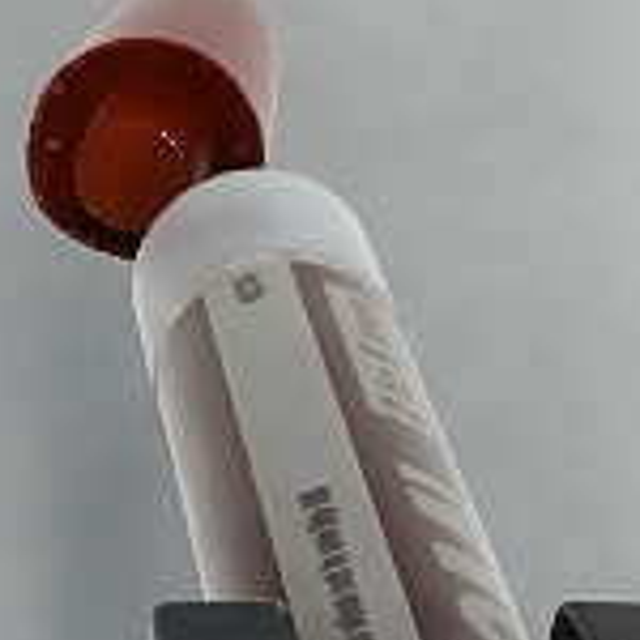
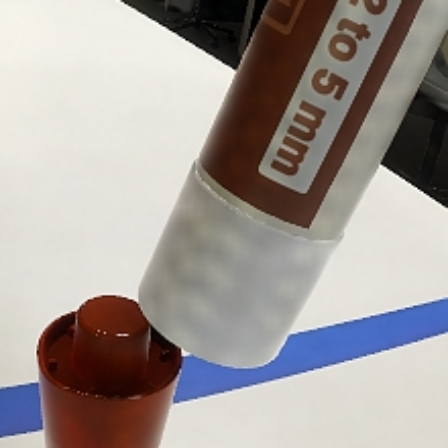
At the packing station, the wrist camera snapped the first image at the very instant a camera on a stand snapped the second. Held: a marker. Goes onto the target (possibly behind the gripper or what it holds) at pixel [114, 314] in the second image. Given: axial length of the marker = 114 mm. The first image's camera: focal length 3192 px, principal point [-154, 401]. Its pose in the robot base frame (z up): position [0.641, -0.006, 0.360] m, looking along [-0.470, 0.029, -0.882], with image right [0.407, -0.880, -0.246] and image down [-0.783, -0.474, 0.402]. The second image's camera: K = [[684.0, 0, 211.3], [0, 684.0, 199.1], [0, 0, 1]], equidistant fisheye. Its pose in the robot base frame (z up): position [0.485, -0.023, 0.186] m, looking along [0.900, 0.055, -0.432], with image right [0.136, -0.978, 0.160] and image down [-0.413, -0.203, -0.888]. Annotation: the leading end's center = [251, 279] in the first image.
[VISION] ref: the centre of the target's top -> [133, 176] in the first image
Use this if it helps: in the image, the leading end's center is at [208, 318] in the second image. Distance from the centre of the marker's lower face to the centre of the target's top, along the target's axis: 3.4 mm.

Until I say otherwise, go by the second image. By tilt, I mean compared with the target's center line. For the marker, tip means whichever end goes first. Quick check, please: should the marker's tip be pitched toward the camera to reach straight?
No
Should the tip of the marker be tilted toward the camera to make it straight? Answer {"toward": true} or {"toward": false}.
{"toward": false}
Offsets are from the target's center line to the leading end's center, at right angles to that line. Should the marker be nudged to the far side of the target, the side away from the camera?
Yes
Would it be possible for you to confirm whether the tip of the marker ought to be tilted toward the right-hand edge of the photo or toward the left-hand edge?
It ought to be tilted toward the right-hand edge.
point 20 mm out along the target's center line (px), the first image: [85, 274]
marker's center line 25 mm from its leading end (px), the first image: [297, 423]
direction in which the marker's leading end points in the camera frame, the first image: [-0.01, -0.42, 0.91]
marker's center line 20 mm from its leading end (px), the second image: [284, 166]
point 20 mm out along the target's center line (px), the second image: [131, 162]
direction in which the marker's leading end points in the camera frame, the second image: [-0.40, 0.85, 0.34]
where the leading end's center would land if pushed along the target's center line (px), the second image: [204, 341]
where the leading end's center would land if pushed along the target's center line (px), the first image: [258, 262]
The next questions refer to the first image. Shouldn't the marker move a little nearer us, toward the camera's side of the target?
Yes
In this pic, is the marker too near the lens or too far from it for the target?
Too far
